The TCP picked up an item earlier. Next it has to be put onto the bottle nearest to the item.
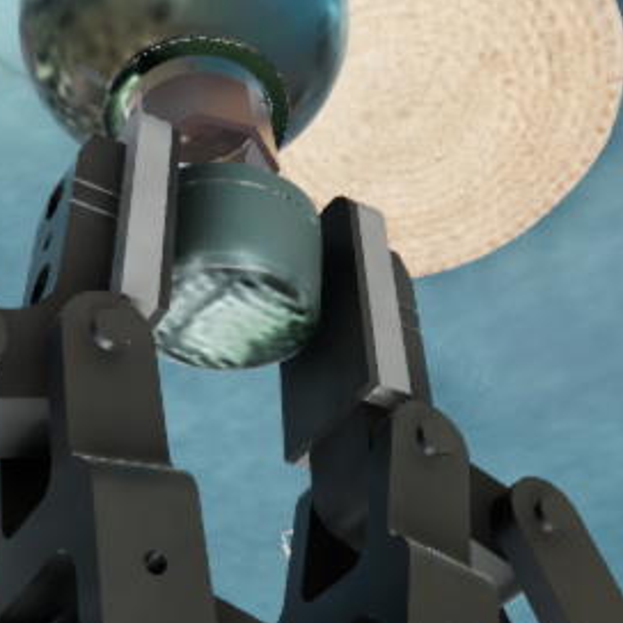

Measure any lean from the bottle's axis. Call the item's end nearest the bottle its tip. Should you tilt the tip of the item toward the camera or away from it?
away
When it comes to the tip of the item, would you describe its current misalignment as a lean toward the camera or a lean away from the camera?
Toward
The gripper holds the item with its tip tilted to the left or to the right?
The tip is tilted to the right.
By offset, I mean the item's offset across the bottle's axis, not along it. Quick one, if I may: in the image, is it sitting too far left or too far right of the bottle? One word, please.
right
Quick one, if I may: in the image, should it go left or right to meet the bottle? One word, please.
left
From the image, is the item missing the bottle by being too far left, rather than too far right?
No
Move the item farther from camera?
No
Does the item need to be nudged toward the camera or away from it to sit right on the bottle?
Toward it
